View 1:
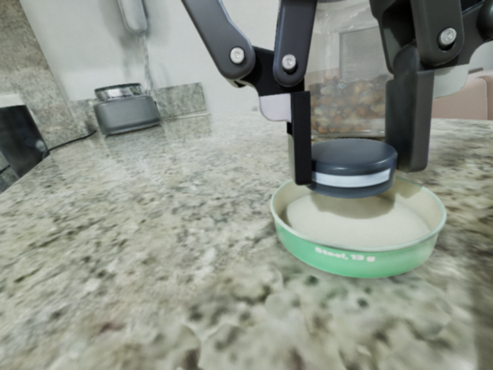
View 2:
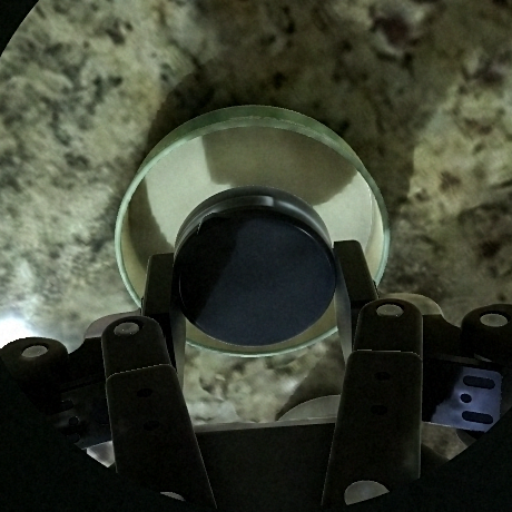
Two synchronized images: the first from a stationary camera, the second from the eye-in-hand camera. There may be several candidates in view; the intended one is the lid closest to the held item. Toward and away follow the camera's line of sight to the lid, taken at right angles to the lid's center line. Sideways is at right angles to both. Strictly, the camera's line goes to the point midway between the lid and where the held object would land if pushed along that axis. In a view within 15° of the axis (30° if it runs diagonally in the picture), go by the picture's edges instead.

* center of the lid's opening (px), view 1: [346, 197]
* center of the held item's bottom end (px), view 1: [344, 178]
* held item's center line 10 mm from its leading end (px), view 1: [345, 158]
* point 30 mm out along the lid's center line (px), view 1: [348, 135]
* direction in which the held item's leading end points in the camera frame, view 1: [0.15, 0.89, 0.43]
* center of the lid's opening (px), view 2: [251, 250]
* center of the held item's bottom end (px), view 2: [252, 254]
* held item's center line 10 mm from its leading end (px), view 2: [253, 276]
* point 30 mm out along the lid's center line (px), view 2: [254, 315]
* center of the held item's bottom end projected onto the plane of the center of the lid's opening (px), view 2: [251, 238]
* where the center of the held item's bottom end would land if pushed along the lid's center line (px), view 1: [344, 193]
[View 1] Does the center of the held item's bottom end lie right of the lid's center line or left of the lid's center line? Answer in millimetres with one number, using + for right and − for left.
-0.9
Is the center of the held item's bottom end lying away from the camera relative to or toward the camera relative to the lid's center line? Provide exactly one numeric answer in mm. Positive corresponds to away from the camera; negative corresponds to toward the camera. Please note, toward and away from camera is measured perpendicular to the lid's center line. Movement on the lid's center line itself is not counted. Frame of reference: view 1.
3.7
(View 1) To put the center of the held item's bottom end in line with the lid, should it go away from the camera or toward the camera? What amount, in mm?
toward, 3.7 mm
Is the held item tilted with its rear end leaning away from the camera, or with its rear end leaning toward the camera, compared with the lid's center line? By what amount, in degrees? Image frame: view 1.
toward, 1°
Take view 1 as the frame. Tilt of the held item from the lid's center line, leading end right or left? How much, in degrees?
left, 1°
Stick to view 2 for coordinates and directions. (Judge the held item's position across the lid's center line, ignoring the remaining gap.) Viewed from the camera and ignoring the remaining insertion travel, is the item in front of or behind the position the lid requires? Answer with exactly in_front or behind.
in_front
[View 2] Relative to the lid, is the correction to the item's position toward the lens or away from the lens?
Away from the lens
